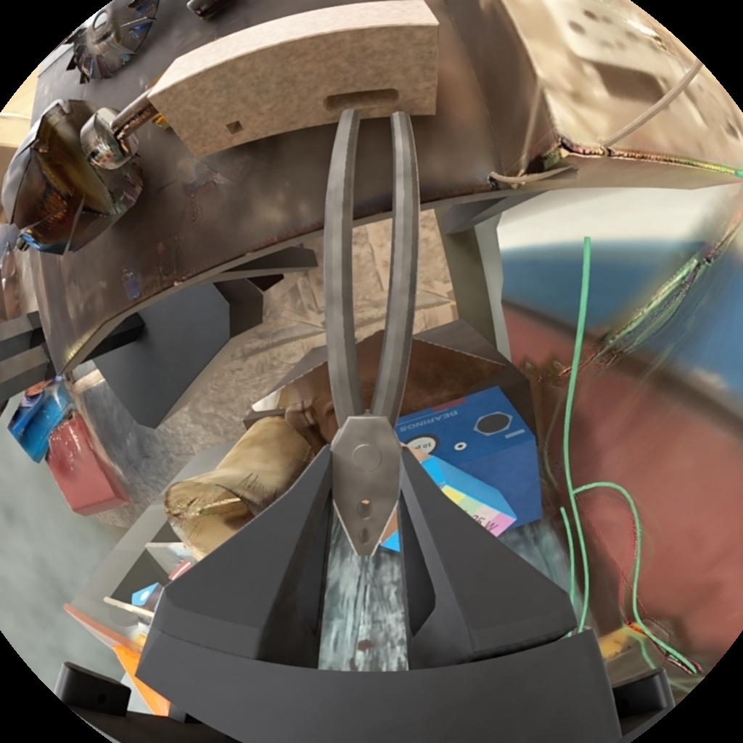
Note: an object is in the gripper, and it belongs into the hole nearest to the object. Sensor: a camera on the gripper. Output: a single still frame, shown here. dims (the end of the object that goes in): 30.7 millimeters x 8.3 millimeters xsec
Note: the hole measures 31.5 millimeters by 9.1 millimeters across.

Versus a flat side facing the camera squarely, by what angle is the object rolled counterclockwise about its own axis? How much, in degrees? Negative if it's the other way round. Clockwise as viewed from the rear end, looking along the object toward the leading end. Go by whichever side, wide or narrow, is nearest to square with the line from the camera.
-2

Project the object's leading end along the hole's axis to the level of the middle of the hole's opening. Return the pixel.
[374, 99]

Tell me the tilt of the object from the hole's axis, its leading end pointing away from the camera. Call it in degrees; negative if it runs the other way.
-15

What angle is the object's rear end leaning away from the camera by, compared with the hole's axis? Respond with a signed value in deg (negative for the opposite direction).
+15

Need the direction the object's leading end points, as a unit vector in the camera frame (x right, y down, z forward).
[0.03, -0.99, -0.13]

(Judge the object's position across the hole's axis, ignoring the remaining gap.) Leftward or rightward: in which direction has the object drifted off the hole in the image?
Rightward

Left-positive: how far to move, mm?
4.9 mm

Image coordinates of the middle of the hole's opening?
[361, 99]

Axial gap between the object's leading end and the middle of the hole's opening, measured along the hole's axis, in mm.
11.4 mm

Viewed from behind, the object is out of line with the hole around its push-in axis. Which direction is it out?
Clockwise

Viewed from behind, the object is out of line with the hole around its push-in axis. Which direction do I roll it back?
Counterclockwise

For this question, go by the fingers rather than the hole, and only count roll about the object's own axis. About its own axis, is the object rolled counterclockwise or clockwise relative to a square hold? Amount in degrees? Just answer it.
1 deg clockwise

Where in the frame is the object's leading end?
[375, 114]

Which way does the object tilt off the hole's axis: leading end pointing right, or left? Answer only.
right
